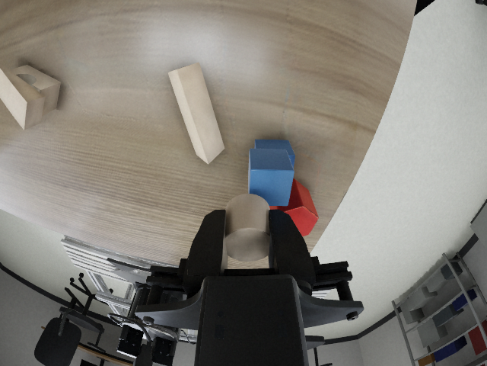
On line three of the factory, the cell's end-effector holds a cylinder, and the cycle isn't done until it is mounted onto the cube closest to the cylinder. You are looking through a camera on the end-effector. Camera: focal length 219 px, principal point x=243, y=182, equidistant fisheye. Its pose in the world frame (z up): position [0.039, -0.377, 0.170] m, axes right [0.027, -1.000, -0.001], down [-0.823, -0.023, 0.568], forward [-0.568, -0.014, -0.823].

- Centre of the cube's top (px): x=270, y=189
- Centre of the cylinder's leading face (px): x=247, y=210
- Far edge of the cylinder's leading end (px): x=249, y=226
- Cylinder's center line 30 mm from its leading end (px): x=248, y=246
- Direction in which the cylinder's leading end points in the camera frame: [0.00, -0.55, 0.84]
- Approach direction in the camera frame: [0.00, -0.57, 0.82]
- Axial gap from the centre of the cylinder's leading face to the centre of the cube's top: 4.5 mm
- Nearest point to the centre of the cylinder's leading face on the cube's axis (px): x=271, y=193
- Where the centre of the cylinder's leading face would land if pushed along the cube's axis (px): x=247, y=206

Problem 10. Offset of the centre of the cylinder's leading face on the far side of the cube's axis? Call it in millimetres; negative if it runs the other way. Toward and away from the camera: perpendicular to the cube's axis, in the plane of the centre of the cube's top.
12.6

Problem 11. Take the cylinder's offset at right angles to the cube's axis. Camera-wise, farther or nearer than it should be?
Farther

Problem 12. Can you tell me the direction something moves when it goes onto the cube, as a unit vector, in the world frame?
[0.00, 0.00, -1.00]

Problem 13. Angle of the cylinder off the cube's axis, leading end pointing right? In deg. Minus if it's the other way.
0

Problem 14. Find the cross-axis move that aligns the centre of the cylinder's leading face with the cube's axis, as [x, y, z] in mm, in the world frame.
[14.7, -14.1, 0.0]

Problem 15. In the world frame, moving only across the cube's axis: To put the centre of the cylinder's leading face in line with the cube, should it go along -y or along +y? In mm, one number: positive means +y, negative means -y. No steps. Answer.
-14.1
